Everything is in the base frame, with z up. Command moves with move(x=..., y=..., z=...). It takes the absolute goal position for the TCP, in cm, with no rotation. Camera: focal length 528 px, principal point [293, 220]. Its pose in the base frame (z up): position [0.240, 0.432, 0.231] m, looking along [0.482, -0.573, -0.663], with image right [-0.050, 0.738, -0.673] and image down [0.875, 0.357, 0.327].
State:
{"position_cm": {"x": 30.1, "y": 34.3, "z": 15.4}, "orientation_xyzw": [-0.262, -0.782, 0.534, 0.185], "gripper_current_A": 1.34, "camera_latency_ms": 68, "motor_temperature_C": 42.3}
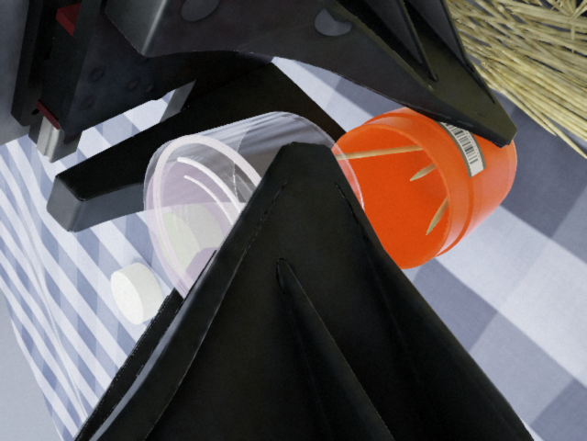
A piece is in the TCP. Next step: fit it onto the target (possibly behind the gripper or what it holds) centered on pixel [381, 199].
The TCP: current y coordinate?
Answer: 34.3
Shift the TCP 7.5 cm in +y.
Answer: move(x=30.1, y=41.8, z=15.4)
